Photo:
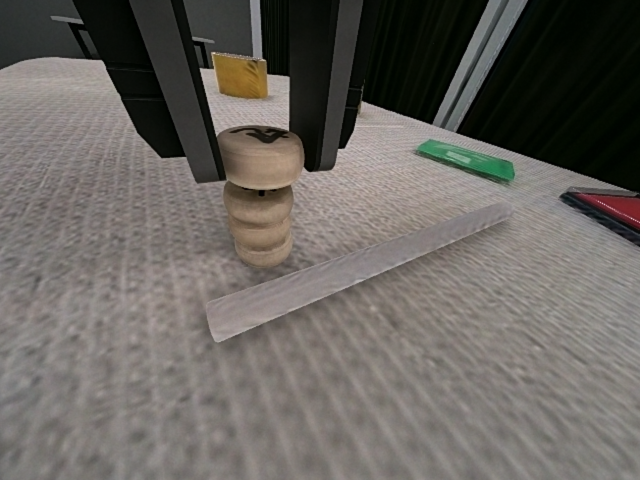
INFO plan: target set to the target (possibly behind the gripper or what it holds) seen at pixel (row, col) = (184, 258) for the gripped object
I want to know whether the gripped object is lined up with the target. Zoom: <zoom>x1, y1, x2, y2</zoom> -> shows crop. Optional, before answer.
<zoom>210, 100, 380, 270</zoom>
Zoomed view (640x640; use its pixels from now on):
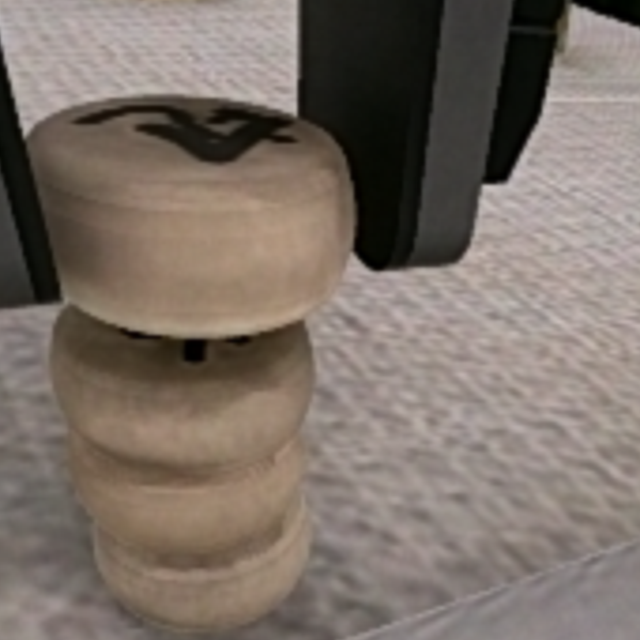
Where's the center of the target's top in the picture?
(183, 316)
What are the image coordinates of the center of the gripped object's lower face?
(203, 276)
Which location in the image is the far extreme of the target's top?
(179, 262)
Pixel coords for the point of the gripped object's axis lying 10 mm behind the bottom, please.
(191, 150)
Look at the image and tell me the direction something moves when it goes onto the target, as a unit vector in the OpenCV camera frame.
[-0.12, 0.72, 0.69]
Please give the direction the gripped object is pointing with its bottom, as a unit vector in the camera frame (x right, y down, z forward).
[-0.10, 0.72, 0.68]
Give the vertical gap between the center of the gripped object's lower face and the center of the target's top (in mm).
6.6
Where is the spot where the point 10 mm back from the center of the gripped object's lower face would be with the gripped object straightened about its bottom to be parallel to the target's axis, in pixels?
(193, 151)
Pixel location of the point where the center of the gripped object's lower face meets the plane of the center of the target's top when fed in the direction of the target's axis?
(209, 344)
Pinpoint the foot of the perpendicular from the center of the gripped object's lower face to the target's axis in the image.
(175, 249)
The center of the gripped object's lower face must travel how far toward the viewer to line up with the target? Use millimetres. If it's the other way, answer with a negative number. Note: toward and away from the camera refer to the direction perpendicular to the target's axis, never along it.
-5.2
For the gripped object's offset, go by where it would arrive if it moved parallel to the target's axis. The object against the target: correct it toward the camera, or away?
away
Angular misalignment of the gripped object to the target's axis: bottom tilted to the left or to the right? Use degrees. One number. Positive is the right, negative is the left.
0.7
